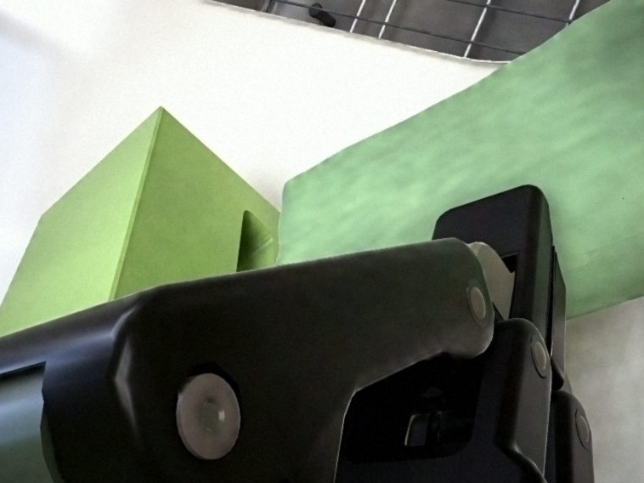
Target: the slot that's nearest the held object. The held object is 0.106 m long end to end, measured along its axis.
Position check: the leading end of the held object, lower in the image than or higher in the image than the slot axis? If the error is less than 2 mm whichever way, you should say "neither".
neither
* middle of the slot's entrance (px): (254, 302)
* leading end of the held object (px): (277, 284)
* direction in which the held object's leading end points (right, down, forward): [-0.83, 0.42, 0.37]
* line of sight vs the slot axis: 62.7°
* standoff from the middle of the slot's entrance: 8 mm
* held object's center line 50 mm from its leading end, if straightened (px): (440, 165)
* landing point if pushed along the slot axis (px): (253, 301)
